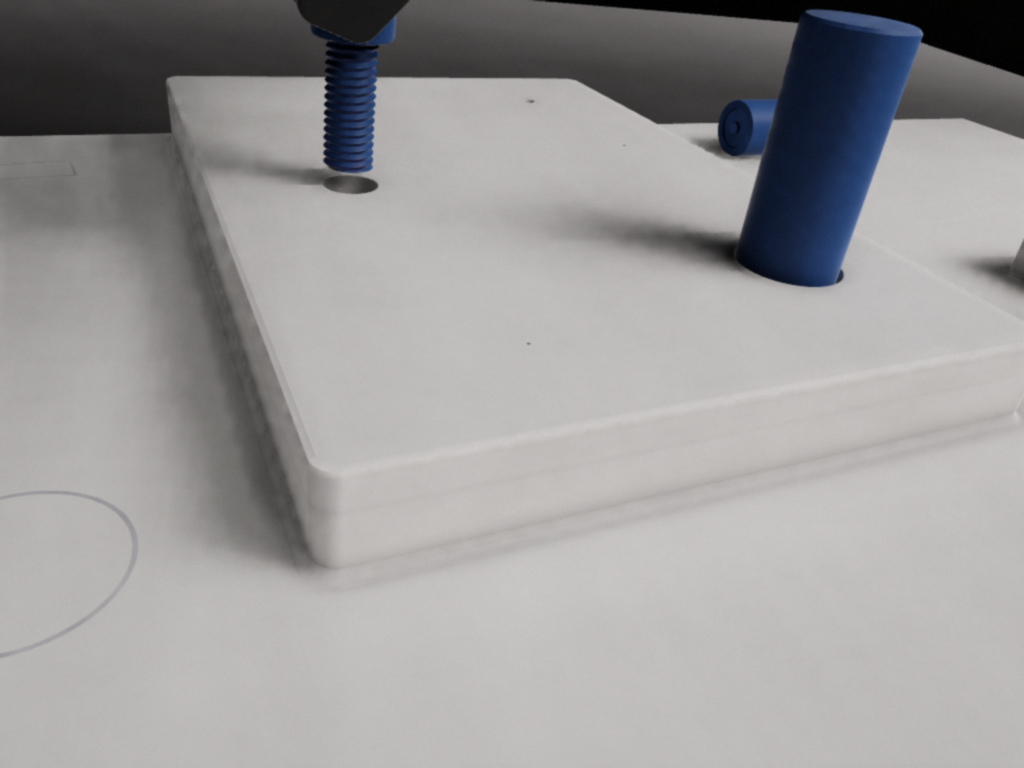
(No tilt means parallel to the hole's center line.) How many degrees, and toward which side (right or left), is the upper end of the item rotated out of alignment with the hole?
2° to the right
